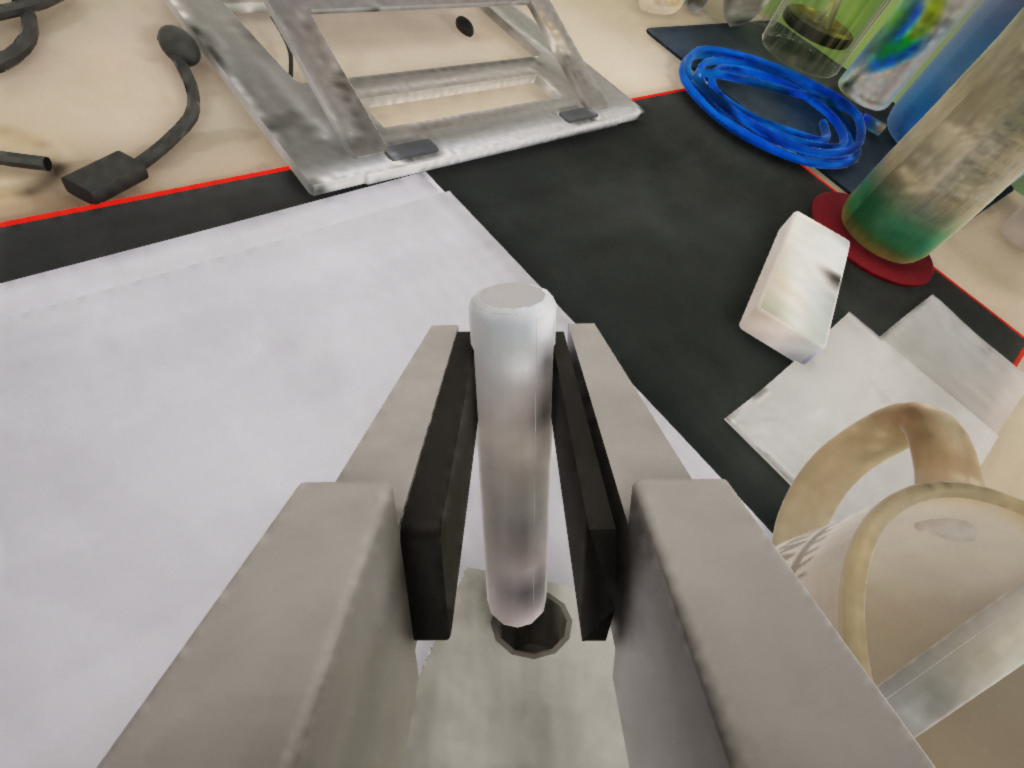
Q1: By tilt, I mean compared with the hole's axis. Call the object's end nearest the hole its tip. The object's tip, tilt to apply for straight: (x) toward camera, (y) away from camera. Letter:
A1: x

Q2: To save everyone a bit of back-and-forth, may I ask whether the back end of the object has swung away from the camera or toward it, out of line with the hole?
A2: Toward

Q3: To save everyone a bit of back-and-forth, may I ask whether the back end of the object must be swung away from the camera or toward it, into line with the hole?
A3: Away

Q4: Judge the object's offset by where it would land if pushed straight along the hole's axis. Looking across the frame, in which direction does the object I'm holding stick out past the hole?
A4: To the left.
